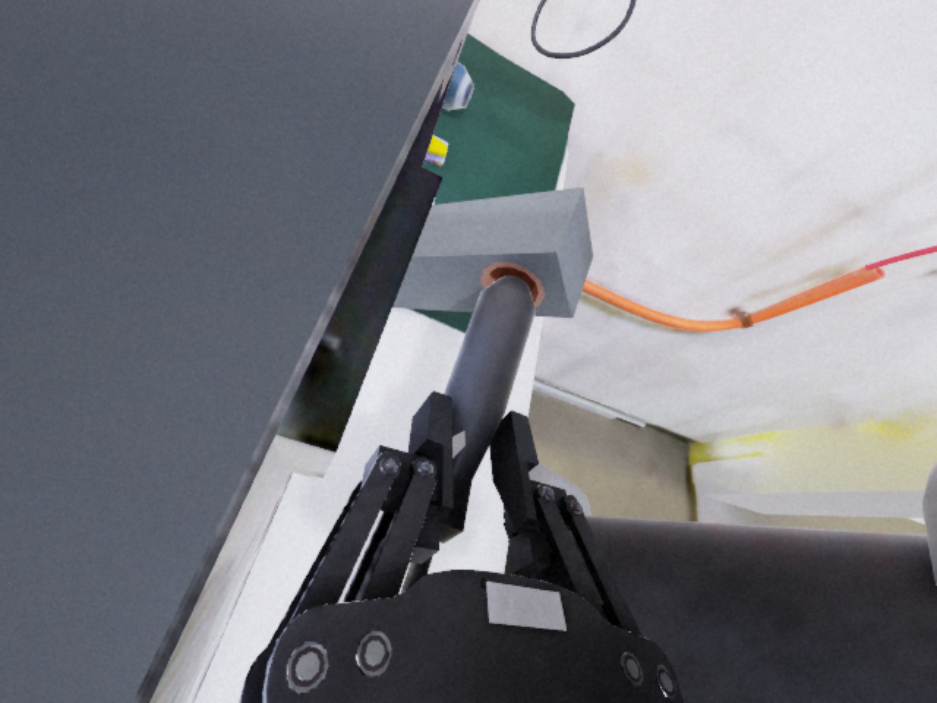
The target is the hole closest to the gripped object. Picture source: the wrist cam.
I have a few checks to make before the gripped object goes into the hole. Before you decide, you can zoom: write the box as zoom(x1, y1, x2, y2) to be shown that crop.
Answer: zoom(350, 190, 610, 450)
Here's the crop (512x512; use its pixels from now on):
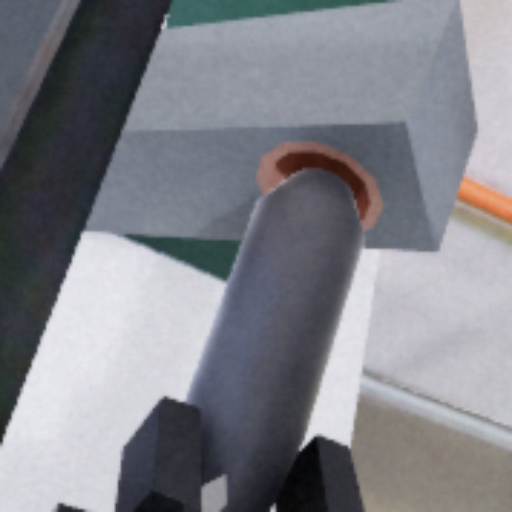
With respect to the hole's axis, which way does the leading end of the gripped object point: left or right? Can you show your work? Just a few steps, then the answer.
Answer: Leading end at x=320, y=190
50 mm back along its center line: x=249, y=405
If it were straight, that would be at x=229, y=389
The difference has a component of 24.9 px right
At about 5.56 px/mm, that's 24.9 / 5.56 = 4.5 mm
Its tail end leans asin(4.5 / 50) = 5° that way, so its leading end points left
Answer: Left
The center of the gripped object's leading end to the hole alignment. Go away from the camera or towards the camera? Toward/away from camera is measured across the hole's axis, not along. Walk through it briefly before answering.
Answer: Leading end at x=320, y=190, hole at x=318, y=192
Gap along the axis ≈ 6.9 mm
Pushed straight in, it lands at x=330, y=167
Its miss has a component of 27.7 px towards the camera
Scale that way ≈ 3.07 px/mm
Offset = 27.7 / 3.07 = 9.0 mm
Answer: Away
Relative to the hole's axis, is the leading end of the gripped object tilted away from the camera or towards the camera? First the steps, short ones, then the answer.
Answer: Leading end at x=320, y=190
50 mm back along its center line: x=249, y=405
If it were straight, that would be at x=229, y=389
The difference has a component of 7.6 px away from the camera
At about 2.22 px/mm, that's 7.6 / 2.22 = 3.4 mm
Its tail end leans asin(3.4 / 50) = 4° that way, so its leading end points towards the camera
Answer: Towards
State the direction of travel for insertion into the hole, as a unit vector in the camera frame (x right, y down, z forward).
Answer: [0.38, -0.79, 0.48]
